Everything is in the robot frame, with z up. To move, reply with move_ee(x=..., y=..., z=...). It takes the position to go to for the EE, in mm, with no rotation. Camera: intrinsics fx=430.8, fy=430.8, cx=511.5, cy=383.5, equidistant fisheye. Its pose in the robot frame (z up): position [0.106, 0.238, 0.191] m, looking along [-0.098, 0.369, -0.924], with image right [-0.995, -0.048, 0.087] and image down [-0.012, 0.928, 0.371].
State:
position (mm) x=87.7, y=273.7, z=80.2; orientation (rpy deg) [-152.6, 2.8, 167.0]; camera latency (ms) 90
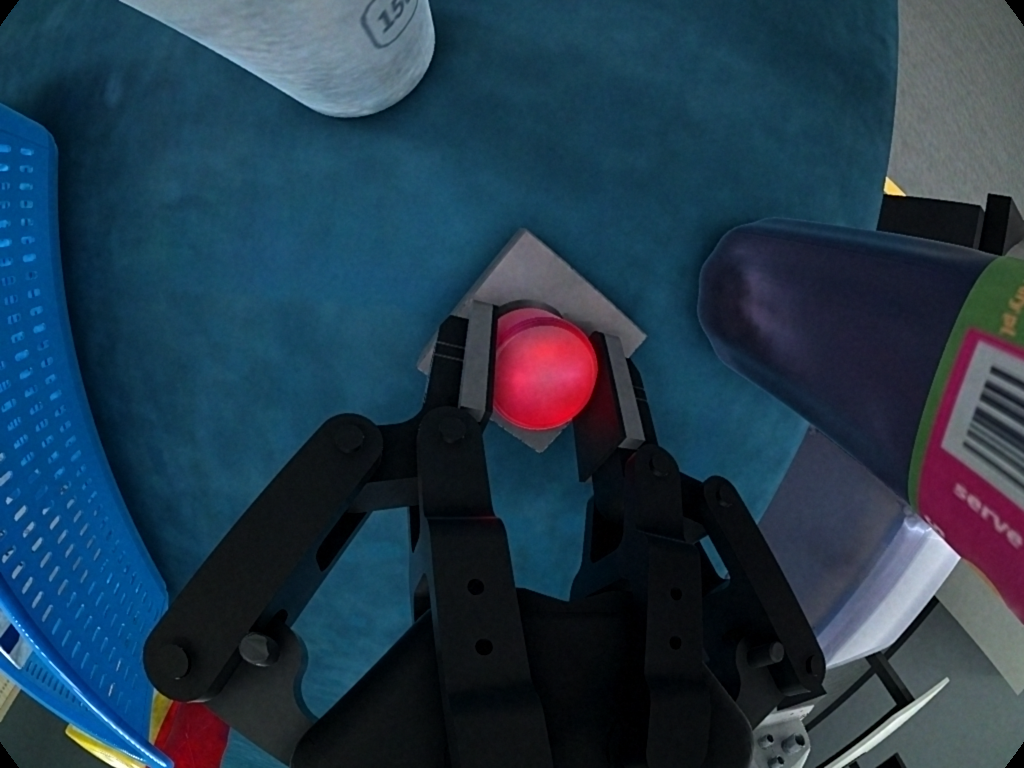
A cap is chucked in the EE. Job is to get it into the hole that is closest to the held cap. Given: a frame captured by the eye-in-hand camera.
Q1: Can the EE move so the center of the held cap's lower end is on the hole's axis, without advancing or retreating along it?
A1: move_ee(x=87.6, y=273.7, z=80.2)

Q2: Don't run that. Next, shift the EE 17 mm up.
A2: move_ee(x=87.7, y=273.7, z=97.2)
